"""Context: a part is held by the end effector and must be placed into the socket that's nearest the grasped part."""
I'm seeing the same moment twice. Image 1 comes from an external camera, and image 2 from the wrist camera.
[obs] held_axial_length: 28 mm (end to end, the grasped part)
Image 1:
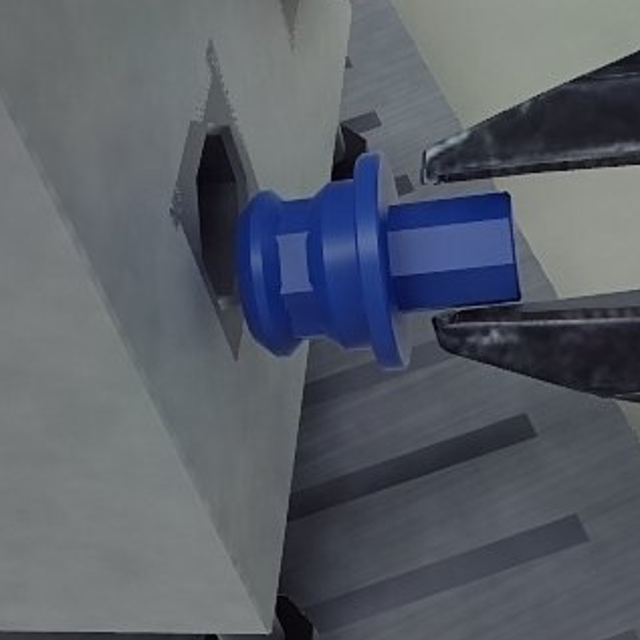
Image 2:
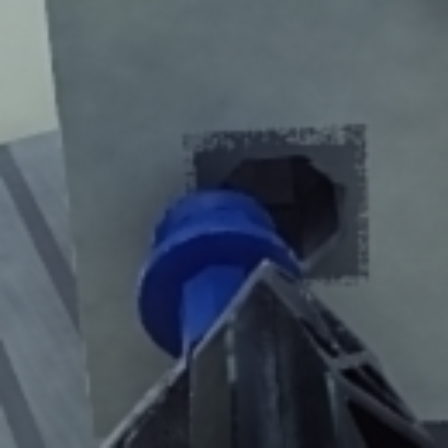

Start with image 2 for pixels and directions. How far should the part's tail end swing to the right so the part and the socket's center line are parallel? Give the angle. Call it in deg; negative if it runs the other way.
-4
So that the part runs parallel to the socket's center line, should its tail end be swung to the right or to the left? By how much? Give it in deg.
4° left
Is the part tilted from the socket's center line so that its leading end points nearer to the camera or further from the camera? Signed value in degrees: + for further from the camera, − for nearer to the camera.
1
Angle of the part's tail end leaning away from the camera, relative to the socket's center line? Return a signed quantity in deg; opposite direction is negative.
-1
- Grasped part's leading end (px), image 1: (252, 276)
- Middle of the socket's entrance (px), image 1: (223, 215)
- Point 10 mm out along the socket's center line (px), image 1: (309, 209)
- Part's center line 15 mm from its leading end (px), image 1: (391, 260)
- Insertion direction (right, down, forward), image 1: [-0.97, 0.04, 0.23]
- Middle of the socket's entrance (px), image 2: (278, 213)
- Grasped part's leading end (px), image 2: (213, 233)
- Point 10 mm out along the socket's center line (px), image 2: (282, 254)
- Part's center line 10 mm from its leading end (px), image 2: (218, 275)
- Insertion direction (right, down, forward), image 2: [-0.02, -0.37, 0.93]
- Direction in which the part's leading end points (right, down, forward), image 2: [-0.08, -0.36, 0.93]
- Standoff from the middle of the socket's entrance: 4.9 mm
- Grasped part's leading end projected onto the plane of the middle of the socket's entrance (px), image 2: (212, 214)
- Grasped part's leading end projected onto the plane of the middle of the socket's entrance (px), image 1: (209, 278)
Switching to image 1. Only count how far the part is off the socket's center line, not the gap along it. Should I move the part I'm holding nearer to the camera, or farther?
I should move it farther.
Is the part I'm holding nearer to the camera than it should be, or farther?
It's nearer than it should be.
